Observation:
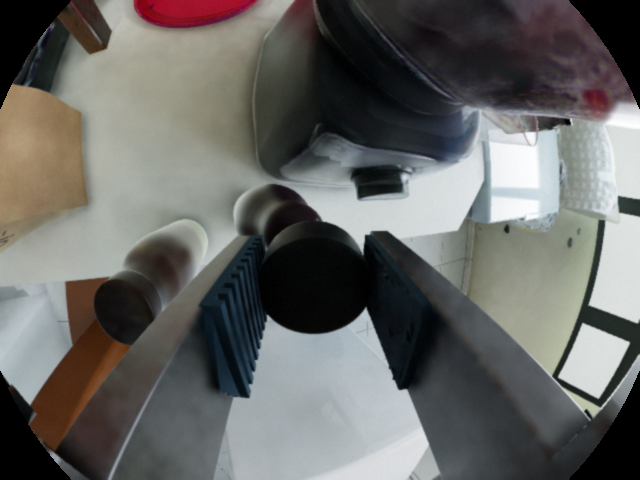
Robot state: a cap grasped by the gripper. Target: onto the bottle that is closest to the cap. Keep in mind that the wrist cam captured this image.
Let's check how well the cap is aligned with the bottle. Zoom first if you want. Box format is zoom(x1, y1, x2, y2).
zoom(230, 170, 410, 350)
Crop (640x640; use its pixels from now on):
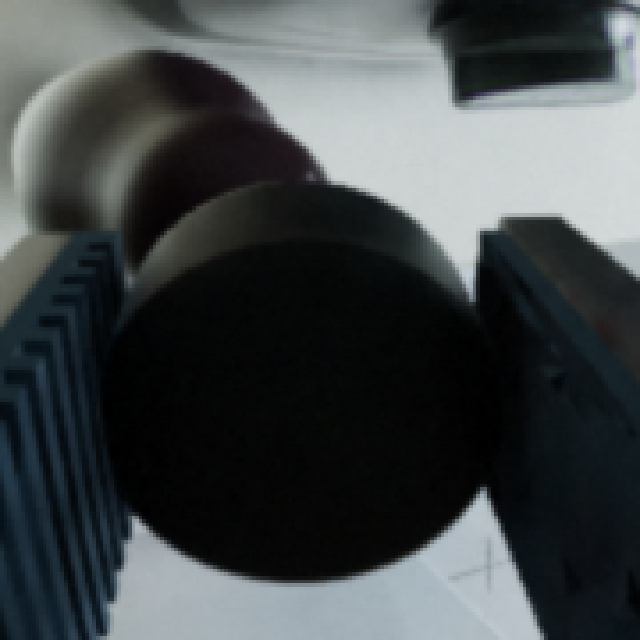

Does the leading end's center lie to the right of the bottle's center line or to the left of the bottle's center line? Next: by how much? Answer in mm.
2 mm left

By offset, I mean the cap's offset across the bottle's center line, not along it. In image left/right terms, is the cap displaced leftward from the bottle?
Yes

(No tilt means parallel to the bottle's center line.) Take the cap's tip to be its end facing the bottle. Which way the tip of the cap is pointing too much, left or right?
It points too much to the right.

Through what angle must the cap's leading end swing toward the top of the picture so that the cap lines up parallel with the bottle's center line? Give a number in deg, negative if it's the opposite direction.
-12

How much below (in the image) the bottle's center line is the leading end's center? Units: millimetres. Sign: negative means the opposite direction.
6

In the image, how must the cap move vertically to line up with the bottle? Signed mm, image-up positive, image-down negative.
+6 mm
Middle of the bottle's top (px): (246, 233)
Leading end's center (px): (297, 345)
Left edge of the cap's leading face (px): (122, 335)
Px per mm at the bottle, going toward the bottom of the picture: 8.6
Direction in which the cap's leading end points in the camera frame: [-0.05, -0.38, 0.92]
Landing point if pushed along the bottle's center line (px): (229, 290)
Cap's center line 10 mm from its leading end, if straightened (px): (339, 379)
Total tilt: 22°
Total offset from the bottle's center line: 7 mm
